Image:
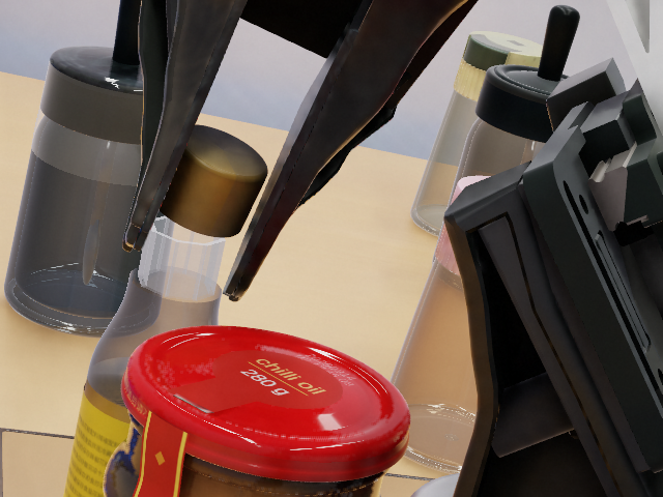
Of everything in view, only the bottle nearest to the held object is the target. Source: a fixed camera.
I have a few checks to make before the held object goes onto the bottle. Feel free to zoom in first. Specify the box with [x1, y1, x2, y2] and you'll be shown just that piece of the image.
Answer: [110, 60, 300, 250]
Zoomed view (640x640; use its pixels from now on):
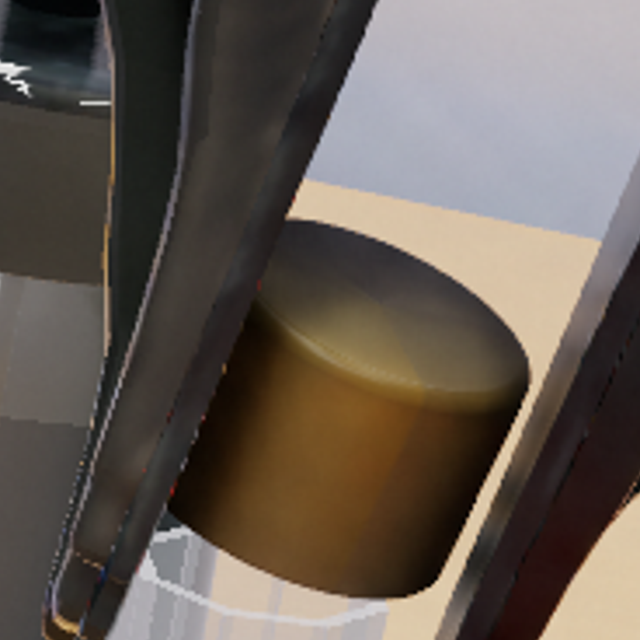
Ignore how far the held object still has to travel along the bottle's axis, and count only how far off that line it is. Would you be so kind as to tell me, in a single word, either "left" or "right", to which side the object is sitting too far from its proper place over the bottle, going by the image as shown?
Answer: right
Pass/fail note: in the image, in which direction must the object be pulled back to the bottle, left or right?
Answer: Left
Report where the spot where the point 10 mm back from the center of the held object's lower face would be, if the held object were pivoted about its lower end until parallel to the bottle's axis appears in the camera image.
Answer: (309, 386)
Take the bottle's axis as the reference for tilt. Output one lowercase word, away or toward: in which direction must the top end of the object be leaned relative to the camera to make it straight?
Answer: away
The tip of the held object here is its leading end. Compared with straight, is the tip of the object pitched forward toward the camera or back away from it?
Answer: The tip is pitched back away from the camera.
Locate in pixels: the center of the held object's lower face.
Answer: (285, 505)
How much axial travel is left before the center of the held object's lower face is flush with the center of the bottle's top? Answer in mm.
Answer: 3.8 mm
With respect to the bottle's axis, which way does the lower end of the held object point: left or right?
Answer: left
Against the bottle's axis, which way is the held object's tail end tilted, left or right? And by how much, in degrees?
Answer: 12° right
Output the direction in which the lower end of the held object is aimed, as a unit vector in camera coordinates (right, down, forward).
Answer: [-0.41, 0.82, 0.40]
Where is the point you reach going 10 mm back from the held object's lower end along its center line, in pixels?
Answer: (334, 399)
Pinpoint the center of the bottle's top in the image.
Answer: (258, 575)
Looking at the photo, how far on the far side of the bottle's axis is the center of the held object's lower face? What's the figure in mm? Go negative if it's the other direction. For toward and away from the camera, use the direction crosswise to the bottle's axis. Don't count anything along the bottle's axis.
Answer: 6.9
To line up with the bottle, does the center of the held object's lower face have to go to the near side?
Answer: yes
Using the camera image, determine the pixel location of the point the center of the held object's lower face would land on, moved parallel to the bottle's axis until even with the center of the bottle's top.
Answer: (276, 550)
